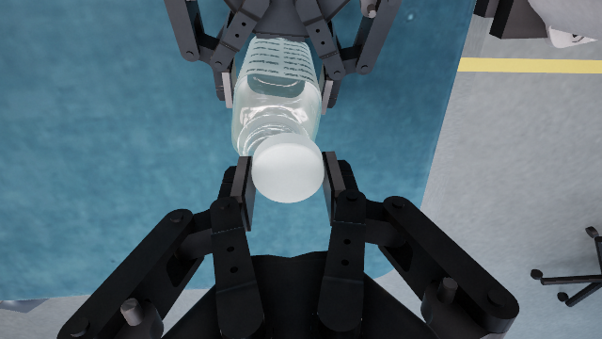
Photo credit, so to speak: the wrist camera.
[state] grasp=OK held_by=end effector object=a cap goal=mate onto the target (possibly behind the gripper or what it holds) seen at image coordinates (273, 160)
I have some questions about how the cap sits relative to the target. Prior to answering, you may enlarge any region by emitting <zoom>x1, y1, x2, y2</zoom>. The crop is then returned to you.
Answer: <zoom>190, 70, 350, 230</zoom>
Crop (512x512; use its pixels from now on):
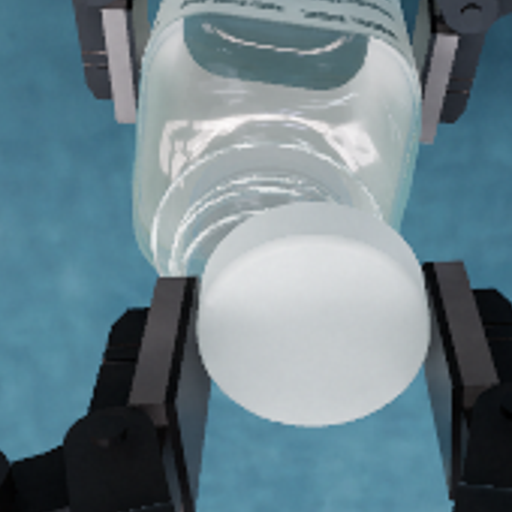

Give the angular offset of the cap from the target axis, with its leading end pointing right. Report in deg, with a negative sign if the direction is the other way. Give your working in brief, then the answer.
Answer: Leading end at (313,300)
10 mm back along its center line: (314,334)
If it were straight, that would be at (314,334)
The difference has a component of 0.1 px left
At about 6.04 px/mm, that's 0.1 / 6.04 = 0.0 mm
Its back end leans asin(0.0 / 10) = 0° that way
Answer: 0
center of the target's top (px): (268,289)
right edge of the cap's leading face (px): (425,301)
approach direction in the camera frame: [-0.05, -0.58, 0.81]
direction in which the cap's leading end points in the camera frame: [-0.05, -0.57, 0.82]
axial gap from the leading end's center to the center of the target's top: 5.0 mm
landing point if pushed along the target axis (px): (312,285)
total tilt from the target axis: 1°
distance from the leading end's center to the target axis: 8.0 mm
